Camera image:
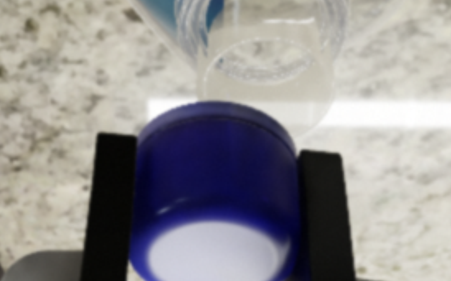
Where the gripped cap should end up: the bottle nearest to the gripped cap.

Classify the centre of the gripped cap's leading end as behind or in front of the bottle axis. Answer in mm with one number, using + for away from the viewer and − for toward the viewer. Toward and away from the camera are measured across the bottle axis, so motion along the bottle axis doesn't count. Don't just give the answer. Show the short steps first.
Leading end at (213, 160), bottle at (265, 90)
Gap along the axis ≈ 6.4 mm
Pushed straight on, it lands at (214, 138)
Its miss has a component of 47.4 px away from the viewer
Scale that way ≈ 4.2 px/mm
Offset = 47.4 / 4.2 = 11.3 mm
Answer: +11.3
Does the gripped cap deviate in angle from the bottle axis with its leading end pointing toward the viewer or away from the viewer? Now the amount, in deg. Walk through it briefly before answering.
Leading end at (213, 160)
20 mm back along its center line: (213, 245)
If it were straight, that would be at (212, 238)
The difference has a component of 6.7 px away from the viewer
At about 4.1 px/mm, that's 6.7 / 4.1 = 1.6 mm
Its tail end leans asin(1.6 / 20) = 5° that way, so its leading end points toward the viewer
Answer: Toward, 5°
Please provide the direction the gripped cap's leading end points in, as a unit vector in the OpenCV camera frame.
[0.03, -0.71, 0.70]
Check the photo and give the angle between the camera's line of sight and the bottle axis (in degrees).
37°
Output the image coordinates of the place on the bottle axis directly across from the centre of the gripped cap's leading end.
(266, 112)
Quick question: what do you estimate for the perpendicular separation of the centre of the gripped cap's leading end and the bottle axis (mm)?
14.8 mm
